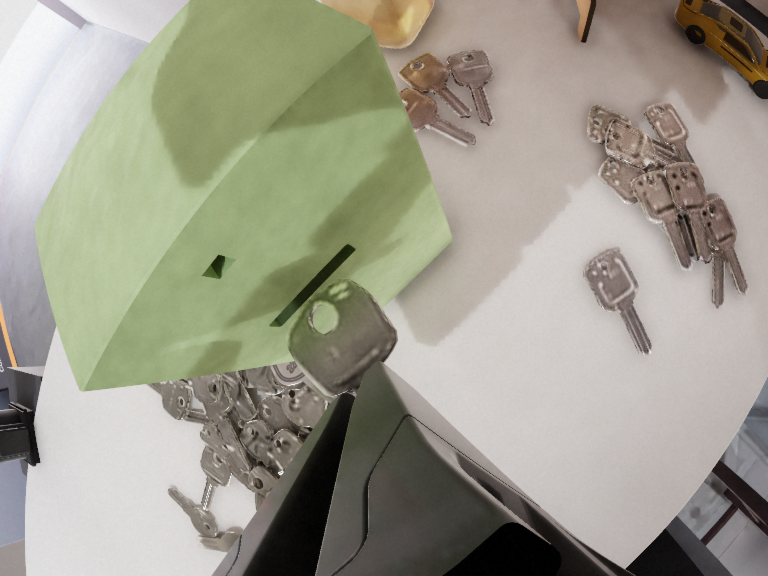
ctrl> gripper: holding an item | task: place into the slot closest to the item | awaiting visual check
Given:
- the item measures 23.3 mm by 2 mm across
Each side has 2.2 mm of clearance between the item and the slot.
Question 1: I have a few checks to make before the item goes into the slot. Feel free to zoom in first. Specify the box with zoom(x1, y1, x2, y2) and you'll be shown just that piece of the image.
zoom(190, 200, 410, 420)
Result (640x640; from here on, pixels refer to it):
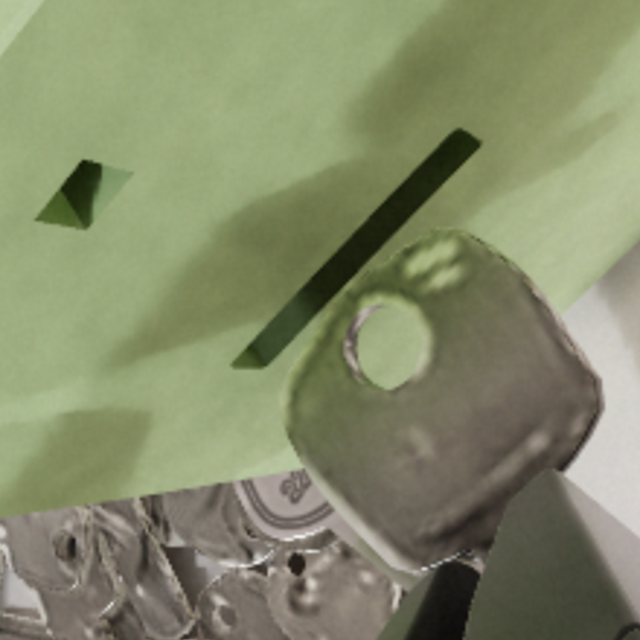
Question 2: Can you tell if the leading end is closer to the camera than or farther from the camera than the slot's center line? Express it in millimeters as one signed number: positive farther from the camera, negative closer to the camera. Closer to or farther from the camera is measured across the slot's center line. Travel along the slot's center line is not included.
-4
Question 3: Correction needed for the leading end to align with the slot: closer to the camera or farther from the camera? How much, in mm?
4 mm farther
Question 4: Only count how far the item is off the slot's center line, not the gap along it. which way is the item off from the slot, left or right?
left
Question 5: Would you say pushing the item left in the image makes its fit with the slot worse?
Yes
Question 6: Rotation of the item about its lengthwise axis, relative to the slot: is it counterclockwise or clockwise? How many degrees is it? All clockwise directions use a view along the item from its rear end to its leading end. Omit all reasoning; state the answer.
1° counterclockwise
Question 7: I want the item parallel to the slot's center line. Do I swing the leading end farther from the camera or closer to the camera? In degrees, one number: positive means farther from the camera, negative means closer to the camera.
-1
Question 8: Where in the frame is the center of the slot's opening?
(353, 255)
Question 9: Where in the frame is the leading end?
(347, 293)
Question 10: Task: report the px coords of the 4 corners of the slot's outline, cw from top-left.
(457, 126), (484, 142), (265, 368), (226, 368)
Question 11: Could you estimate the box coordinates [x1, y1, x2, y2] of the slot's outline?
[226, 126, 484, 368]
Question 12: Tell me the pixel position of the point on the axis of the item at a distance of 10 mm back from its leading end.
(424, 392)
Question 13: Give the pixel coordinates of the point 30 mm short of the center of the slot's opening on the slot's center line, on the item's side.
(597, 538)
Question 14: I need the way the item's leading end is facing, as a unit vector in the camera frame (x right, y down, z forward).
[-0.64, -0.72, 0.27]
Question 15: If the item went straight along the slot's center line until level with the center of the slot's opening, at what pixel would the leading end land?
(319, 260)
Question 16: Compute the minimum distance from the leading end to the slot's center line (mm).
4
